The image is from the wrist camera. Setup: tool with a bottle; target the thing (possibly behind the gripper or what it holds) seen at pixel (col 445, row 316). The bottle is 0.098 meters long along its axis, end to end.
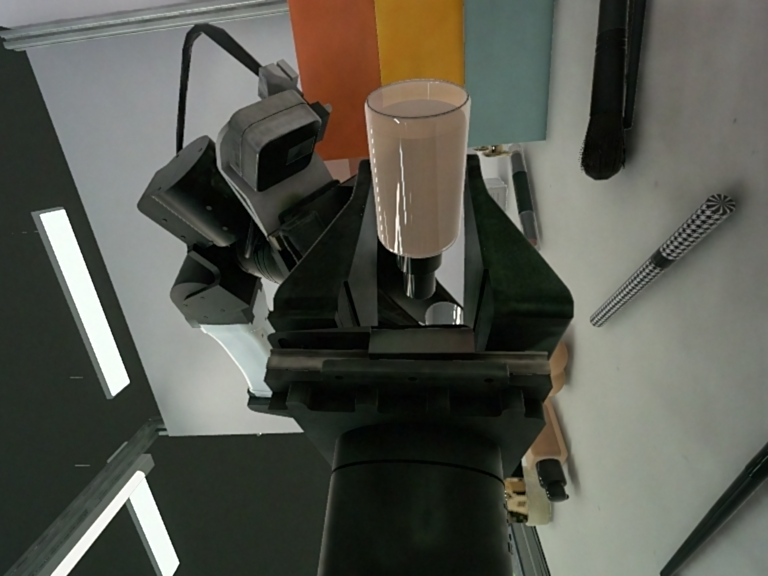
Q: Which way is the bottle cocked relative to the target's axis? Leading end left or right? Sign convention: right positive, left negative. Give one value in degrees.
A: 1

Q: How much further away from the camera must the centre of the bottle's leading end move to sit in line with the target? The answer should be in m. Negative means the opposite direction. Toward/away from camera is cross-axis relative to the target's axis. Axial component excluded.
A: 0.0033

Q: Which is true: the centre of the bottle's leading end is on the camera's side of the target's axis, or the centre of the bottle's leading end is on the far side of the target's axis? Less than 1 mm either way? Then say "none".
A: camera's side

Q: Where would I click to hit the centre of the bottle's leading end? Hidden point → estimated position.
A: x=419, y=289

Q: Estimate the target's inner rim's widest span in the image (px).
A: 38

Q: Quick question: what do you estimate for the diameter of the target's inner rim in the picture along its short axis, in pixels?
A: 28

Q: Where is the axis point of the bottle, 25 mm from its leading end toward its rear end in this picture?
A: x=419, y=253

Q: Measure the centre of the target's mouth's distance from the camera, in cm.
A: 22.9 cm

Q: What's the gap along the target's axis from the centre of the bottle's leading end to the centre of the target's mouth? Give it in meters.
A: 0.0255 m

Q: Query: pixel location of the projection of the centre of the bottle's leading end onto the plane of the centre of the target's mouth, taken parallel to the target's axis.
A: x=419, y=319

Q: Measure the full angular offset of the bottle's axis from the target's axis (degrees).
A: 1
